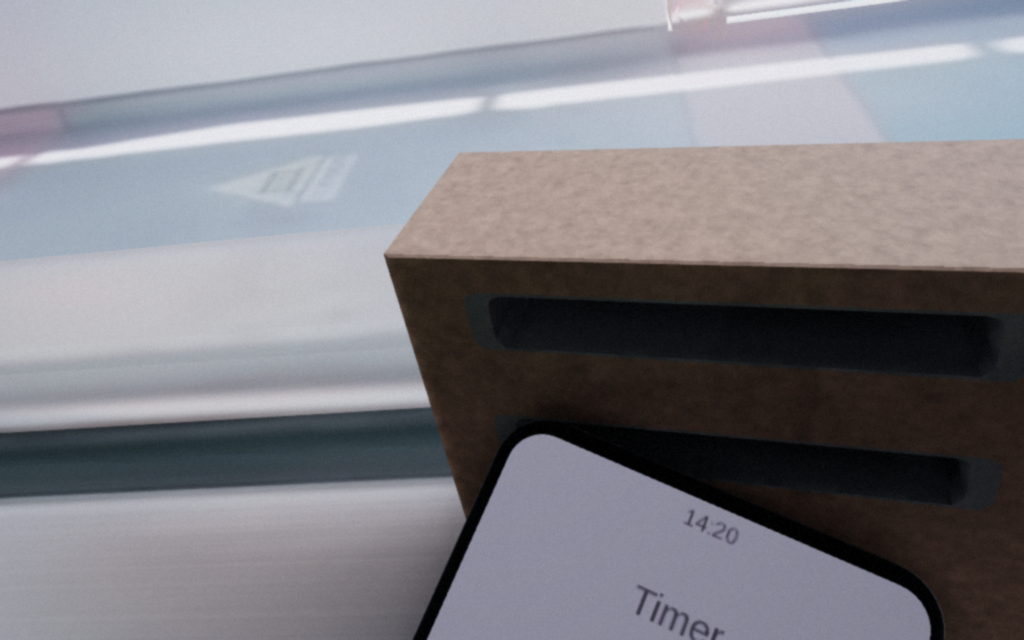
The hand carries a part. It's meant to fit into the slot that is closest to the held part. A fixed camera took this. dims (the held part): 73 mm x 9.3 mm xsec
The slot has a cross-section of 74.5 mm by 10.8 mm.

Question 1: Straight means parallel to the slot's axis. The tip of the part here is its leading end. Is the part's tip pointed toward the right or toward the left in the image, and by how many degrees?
Toward the right, 12.8°
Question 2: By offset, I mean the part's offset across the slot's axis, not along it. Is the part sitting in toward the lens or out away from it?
in
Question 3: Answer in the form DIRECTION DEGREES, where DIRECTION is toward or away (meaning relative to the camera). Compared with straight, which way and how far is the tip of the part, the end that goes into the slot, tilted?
toward 33.3
